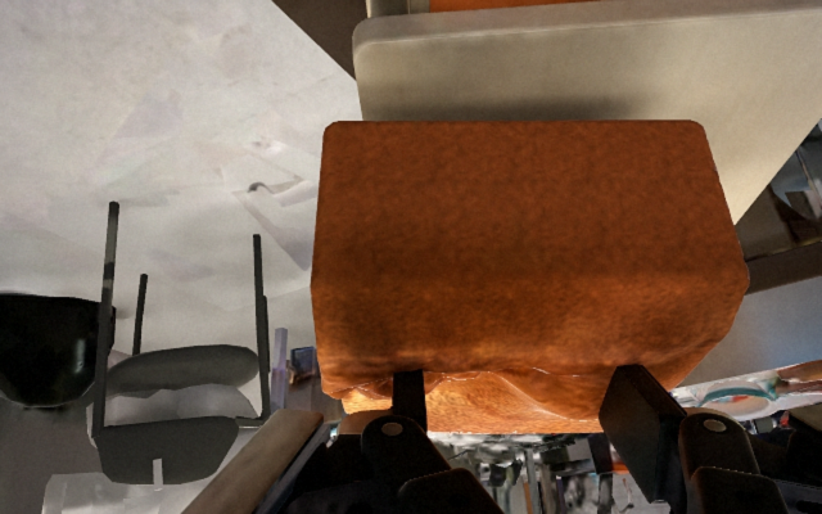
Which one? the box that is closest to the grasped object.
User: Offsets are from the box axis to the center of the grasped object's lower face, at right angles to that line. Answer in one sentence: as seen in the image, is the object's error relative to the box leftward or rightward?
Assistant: Its error is leftward.
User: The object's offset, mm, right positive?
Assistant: -32 mm
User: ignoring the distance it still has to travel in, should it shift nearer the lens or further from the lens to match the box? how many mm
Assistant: further from the lens, 17 mm
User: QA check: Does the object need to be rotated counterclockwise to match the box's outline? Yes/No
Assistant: Yes
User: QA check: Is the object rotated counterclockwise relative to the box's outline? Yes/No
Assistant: No
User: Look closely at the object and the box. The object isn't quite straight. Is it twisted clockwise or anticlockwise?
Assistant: clockwise
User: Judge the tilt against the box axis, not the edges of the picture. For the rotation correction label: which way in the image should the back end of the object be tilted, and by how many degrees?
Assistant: Right, 2°
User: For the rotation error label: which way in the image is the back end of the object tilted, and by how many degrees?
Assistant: Left, 2°
